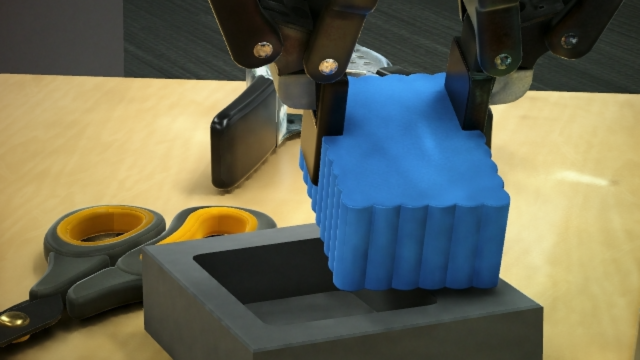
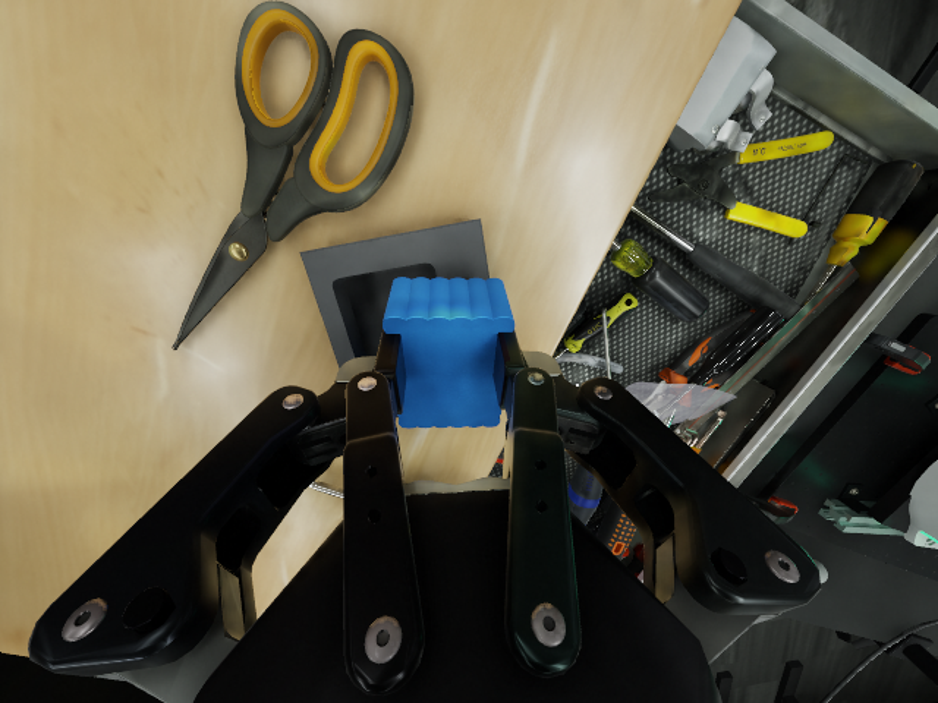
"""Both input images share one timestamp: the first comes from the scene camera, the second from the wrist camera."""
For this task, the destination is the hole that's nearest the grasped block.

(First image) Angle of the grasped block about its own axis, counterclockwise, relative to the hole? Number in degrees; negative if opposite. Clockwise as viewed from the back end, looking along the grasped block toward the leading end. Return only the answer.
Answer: -10.9
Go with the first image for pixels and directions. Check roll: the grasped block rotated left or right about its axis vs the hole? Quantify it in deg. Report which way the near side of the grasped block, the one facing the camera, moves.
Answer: 10.9° left
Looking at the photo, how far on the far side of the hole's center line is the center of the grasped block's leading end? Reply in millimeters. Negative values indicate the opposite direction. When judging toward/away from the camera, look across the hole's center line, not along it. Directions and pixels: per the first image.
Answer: 9.2
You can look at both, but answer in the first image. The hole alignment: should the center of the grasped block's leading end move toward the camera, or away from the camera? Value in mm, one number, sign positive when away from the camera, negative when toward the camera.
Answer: -9.2
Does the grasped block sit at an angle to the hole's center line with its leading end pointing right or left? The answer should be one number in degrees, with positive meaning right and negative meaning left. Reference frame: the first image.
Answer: -6.1
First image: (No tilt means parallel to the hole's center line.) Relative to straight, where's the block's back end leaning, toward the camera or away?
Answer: It's leaning toward the camera.
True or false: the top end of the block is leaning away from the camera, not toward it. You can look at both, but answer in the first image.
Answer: False
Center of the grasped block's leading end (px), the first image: x=395, y=222
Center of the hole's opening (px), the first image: x=311, y=278
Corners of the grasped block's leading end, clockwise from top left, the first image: x=296, y=159, x=449, y=153, x=500, y=289, x=336, y=297
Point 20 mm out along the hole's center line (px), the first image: x=310, y=210
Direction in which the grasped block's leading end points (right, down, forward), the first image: [-0.09, 0.80, 0.60]
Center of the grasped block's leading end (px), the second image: x=449, y=337
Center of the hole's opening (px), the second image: x=399, y=337
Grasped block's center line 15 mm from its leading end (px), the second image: x=450, y=359
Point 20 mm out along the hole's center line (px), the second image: x=392, y=350
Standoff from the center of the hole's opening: 13.4 mm
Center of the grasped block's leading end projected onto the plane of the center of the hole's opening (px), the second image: x=449, y=329
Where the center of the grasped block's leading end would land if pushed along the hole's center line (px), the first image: x=395, y=267
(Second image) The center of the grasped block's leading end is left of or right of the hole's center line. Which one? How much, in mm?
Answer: 23.2 mm right
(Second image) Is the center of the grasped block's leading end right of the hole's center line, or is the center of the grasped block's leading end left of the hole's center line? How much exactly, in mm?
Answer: 23.2 mm right
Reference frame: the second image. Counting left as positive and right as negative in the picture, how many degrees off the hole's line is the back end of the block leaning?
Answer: -7.6°
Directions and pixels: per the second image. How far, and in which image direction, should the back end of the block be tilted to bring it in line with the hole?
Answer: 7.6° to the left
